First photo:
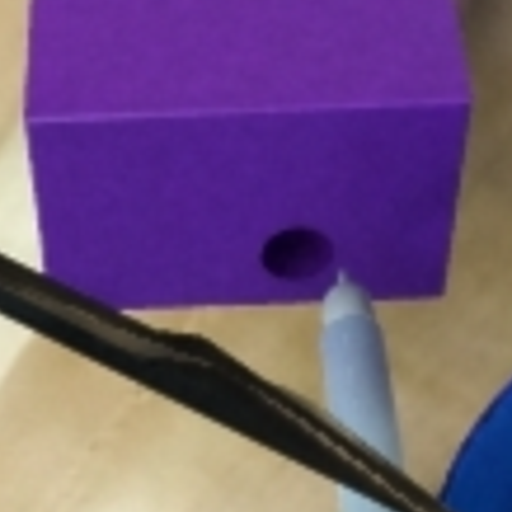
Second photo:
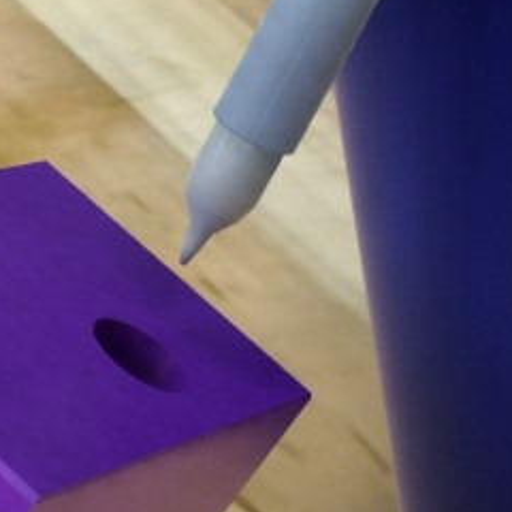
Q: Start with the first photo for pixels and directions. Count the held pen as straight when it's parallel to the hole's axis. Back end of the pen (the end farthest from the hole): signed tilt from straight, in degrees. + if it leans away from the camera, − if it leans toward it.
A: -7.2°
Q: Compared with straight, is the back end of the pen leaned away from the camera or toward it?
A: Toward the camera
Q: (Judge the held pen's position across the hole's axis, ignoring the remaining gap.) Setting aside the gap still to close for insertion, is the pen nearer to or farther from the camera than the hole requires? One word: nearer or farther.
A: nearer
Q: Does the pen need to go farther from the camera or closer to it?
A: Farther from the camera, by 3 mm.
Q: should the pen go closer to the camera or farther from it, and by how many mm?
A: farther from the camera, 3 mm
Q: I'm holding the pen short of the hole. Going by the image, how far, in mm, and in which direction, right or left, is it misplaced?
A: 6 mm, right
